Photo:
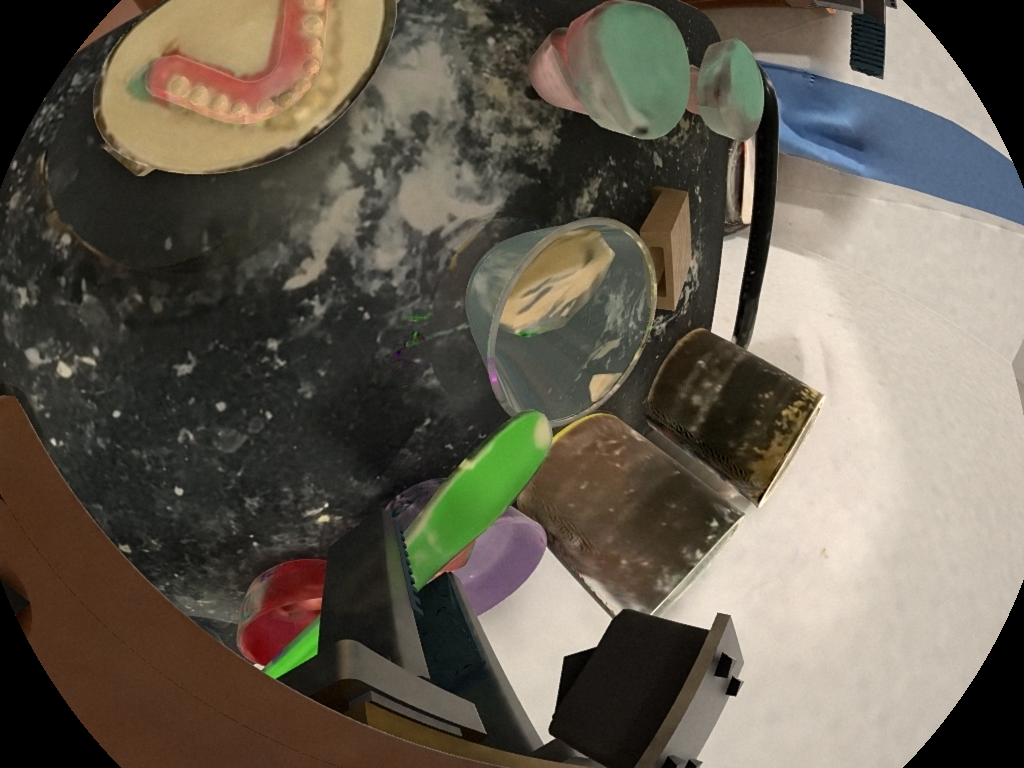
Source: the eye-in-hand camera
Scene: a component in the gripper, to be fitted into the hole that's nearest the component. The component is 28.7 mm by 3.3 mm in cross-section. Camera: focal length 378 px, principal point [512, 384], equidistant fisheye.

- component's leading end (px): [547, 422]
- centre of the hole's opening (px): [658, 272]
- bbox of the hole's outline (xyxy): [649, 246, 666, 297]
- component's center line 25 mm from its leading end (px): [503, 469]
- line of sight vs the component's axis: 64°
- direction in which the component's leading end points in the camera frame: [0.65, -0.62, 0.44]
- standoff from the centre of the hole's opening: 115.5 mm
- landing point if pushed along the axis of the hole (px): [638, 259]

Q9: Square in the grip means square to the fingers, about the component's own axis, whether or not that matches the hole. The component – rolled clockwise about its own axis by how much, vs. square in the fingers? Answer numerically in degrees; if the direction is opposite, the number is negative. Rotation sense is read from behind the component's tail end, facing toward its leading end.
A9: 13

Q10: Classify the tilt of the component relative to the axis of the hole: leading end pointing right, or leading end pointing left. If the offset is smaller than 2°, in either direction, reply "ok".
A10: right

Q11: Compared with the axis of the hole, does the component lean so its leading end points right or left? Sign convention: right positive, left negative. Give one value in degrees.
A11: 11

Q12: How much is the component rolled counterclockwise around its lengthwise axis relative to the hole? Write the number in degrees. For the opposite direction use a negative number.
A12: 11

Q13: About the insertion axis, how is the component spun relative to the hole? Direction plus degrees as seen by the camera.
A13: CCW 11°

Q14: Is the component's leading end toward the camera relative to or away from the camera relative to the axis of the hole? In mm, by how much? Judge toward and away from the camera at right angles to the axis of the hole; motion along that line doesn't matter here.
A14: toward, 1.8 mm

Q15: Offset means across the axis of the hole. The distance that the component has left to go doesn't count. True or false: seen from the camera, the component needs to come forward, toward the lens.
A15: False
